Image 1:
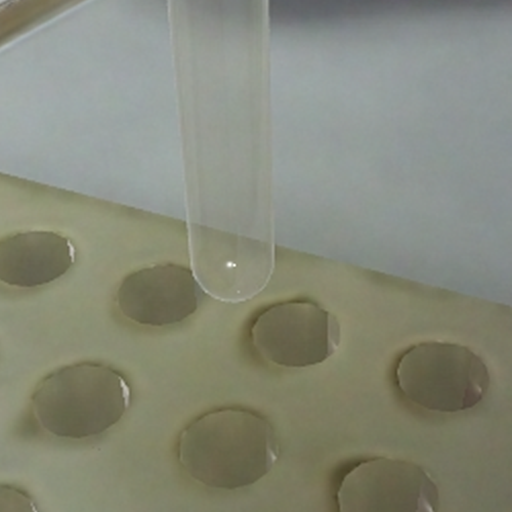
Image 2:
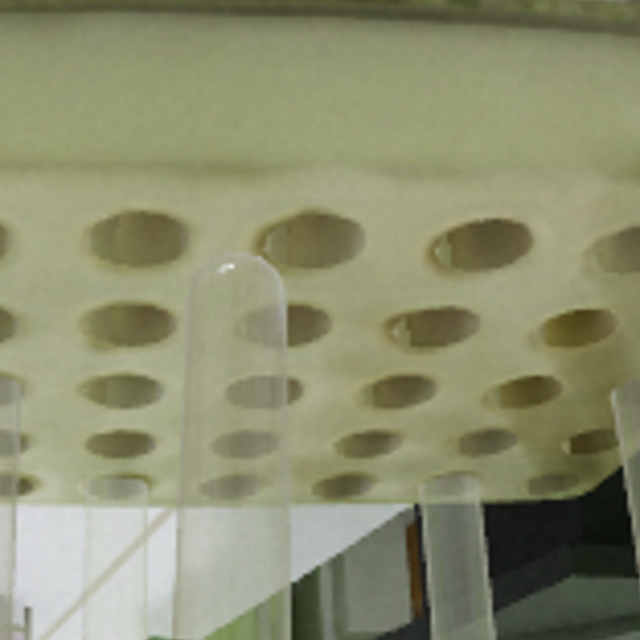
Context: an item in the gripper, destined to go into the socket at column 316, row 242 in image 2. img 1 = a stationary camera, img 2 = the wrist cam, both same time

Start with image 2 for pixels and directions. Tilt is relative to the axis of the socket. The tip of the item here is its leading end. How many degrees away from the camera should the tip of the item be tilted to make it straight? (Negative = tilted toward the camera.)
-8°
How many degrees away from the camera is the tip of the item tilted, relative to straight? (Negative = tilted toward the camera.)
8°
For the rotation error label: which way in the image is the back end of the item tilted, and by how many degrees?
Left, 2°
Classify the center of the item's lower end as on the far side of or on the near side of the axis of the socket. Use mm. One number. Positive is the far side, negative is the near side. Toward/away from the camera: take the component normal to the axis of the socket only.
-2.5
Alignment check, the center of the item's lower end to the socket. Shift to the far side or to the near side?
Far side
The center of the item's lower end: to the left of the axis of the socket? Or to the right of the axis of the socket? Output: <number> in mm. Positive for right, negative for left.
-9.4
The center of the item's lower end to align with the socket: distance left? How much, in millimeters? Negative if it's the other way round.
-9.4
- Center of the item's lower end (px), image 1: (234, 293)
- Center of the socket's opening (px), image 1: (296, 333)
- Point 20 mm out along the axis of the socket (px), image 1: (297, 221)
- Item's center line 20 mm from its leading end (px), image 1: (227, 164)
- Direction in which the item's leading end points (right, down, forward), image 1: [0.01, 0.75, 0.66]
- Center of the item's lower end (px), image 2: (237, 261)
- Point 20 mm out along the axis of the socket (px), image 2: (329, 398)
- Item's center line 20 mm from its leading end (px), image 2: (235, 412)
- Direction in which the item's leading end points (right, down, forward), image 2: [0.05, -0.82, 0.57]
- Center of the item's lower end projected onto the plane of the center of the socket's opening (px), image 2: (236, 237)
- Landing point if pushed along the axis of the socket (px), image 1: (235, 310)
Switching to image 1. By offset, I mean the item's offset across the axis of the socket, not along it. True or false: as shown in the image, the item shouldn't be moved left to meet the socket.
True
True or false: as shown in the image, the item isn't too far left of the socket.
False
